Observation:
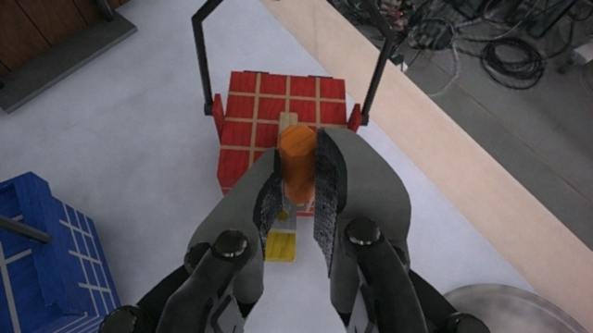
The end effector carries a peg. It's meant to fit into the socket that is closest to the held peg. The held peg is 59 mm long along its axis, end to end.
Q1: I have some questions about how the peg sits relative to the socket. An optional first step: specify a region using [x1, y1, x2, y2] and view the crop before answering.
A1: [240, 150, 340, 250]
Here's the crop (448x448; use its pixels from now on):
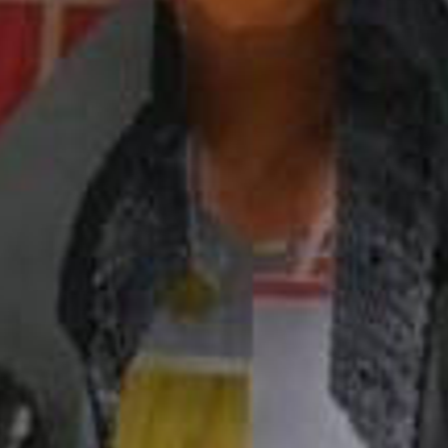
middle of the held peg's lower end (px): (269, 239)
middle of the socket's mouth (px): (188, 284)
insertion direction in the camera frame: [-0.08, 0.43, 0.90]
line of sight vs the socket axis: 17.4 degrees
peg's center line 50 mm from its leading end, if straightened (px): (327, 36)
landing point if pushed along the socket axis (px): (257, 283)
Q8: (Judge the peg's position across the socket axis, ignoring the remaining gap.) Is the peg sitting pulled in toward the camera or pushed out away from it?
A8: Pushed out away from the camera, 1.9 mm.
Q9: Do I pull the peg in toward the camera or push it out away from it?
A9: Pull it in toward the camera, 1.9 mm.
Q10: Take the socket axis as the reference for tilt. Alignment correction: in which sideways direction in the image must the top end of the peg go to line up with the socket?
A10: Right
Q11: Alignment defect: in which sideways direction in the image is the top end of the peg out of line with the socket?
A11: Left
